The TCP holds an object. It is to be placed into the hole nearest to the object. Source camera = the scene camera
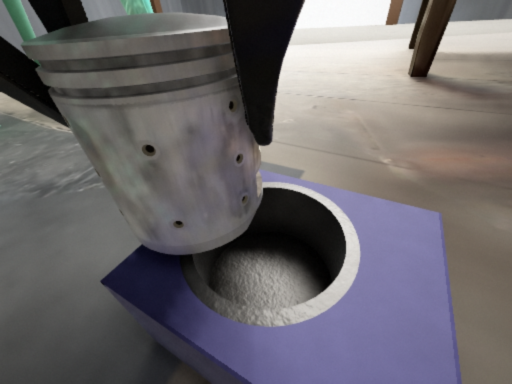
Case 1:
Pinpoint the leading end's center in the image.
(199, 201)
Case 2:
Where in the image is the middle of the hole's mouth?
(267, 232)
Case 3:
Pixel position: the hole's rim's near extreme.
(292, 306)
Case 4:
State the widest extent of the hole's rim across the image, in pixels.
154
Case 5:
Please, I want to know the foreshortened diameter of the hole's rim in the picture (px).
122
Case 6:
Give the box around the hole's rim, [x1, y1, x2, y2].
[192, 187, 346, 309]
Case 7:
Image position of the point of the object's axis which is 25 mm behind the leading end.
(183, 147)
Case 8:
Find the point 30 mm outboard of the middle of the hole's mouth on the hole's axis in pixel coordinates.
(264, 162)
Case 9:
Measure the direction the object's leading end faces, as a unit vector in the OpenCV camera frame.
[0.06, 0.79, 0.62]
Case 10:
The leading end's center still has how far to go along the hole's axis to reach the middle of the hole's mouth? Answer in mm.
2.9 mm
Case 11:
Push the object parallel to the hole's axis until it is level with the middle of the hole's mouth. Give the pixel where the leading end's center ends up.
(200, 206)
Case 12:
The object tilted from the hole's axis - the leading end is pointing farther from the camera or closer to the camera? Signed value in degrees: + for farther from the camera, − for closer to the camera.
0
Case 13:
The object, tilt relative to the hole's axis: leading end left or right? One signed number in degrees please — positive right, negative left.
0
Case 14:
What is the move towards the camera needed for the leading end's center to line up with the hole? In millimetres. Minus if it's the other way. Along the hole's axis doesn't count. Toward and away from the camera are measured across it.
21.9
